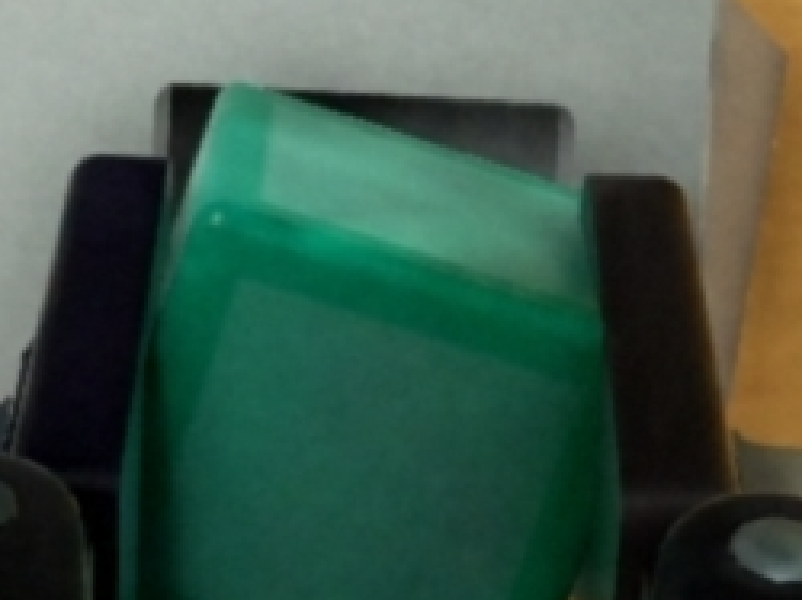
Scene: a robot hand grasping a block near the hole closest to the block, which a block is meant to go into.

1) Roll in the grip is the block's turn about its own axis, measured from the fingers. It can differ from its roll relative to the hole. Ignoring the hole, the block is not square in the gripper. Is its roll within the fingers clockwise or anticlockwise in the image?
Clockwise

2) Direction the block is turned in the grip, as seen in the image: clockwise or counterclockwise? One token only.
clockwise

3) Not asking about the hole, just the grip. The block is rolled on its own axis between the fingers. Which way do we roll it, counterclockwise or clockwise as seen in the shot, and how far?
Counterclockwise, 15°

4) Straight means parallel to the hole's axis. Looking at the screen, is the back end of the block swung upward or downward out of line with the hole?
downward

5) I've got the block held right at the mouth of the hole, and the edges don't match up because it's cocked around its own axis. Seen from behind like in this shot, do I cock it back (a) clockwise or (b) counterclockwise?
b
